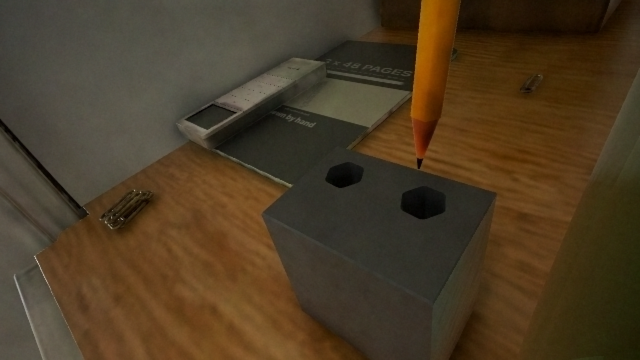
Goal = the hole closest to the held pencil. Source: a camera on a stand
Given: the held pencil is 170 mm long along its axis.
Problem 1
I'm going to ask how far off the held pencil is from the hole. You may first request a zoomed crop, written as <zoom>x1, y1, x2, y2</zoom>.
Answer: <zoom>360, 90, 530, 260</zoom>
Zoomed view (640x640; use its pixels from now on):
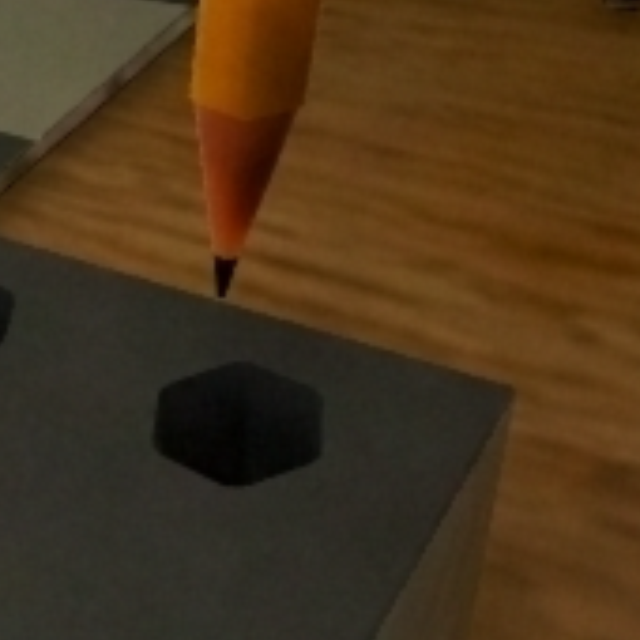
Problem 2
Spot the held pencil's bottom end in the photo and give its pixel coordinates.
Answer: (221, 296)
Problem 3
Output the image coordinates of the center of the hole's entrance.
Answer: (237, 421)
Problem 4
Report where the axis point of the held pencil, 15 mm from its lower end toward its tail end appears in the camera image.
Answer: (243, 114)
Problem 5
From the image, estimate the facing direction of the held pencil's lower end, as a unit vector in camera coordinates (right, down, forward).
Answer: [0.10, 0.75, 0.66]
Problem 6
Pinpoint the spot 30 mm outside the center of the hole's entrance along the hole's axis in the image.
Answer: (240, 55)
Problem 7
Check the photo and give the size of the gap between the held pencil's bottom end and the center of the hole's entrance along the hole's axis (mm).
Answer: 9.4
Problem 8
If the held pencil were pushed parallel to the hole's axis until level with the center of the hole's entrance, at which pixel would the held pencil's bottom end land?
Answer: (221, 393)
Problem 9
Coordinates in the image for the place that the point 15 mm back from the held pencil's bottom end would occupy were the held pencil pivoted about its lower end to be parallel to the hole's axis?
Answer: (220, 112)
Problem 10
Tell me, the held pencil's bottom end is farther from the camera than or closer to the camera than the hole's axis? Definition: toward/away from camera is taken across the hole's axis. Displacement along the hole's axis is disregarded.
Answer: farther
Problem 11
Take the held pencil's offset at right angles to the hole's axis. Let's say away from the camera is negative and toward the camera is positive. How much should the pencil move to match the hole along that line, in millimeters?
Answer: +3.0 mm
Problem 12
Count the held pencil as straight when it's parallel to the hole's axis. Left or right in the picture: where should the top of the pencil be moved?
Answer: Left
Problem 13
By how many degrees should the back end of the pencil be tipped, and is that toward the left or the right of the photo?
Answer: 5°, toward the left.
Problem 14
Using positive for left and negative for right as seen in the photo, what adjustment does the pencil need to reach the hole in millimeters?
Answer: -1.2 mm
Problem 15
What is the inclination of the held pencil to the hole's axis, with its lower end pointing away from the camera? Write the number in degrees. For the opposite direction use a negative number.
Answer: 1
